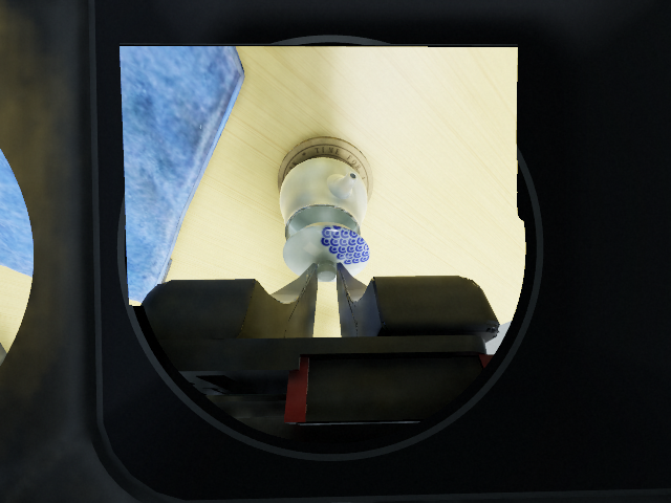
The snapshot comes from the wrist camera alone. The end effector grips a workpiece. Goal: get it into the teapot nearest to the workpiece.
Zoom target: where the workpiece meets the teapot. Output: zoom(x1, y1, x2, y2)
zoom(250, 170, 380, 300)
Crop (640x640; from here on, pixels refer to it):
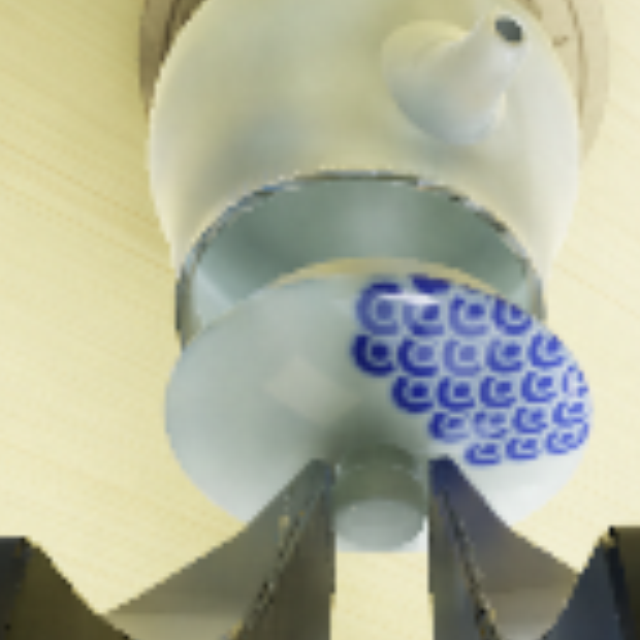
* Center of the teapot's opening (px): (361,330)
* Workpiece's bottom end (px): (380,378)
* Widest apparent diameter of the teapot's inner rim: 347 px
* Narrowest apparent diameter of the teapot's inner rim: 265 px
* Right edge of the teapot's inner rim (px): (534,334)
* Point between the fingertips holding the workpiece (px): (376,448)
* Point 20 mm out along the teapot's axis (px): (359,414)
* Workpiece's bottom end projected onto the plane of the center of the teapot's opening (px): (380,314)
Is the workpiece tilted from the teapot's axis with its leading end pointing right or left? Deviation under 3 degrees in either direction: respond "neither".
neither
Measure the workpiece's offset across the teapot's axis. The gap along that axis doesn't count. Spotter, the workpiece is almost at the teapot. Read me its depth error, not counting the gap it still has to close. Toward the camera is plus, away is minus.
+3.5 mm
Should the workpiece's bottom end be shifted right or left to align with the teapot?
Left
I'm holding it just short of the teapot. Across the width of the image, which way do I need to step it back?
To the left.
